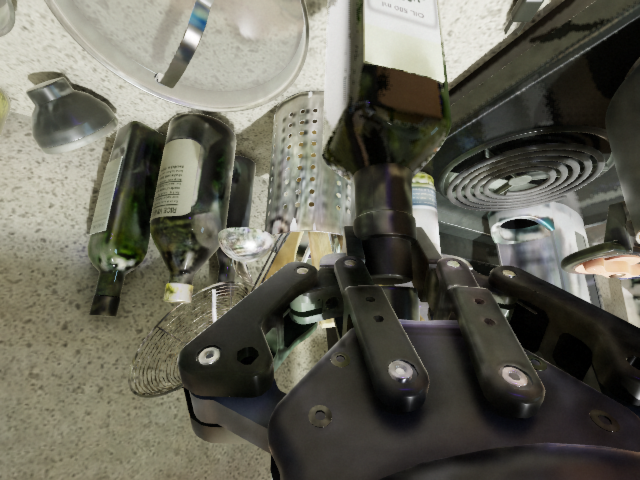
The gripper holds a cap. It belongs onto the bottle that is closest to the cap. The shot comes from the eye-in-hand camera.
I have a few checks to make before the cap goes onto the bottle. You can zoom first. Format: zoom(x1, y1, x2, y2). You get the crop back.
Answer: zoom(320, 230, 430, 340)
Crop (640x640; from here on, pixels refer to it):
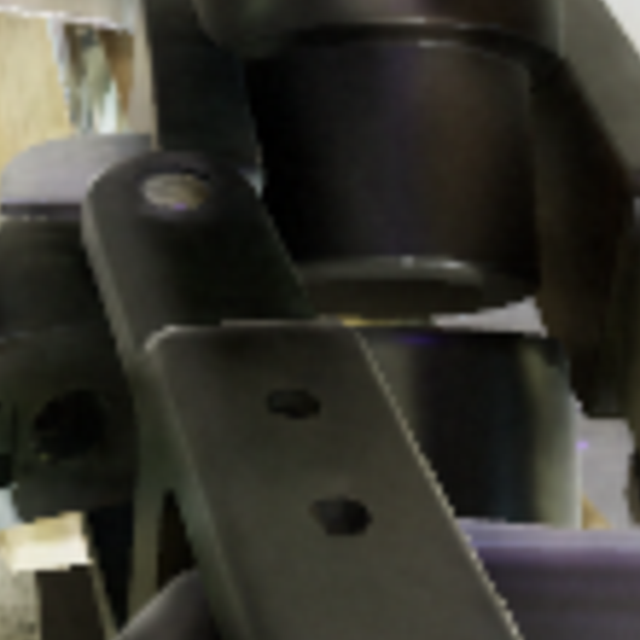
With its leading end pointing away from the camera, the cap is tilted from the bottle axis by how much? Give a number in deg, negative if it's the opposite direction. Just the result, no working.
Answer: -4
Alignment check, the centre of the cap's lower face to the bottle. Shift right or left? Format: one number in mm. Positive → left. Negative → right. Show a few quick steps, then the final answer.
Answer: Leading end at (381, 340), bottle at (382, 294)
Gap along the axis ≈ 3.0 mm
Pushed straight on, it lands at (380, 304)
Its miss has a component of 2.4 px left
Scale that way ≈ 12.52 px/mm
Offset = 2.4 / 12.52 = 0.2 mm
=> -0.2
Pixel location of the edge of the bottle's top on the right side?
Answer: (543, 293)
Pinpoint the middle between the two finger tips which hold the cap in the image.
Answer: (351, 72)
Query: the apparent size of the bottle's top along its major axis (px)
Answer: 310 px
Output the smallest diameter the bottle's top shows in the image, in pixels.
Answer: 56 px
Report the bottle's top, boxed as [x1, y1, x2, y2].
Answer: [230, 264, 540, 320]
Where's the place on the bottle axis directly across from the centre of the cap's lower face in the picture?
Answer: (384, 331)
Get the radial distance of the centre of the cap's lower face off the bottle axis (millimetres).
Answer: 4.5 mm
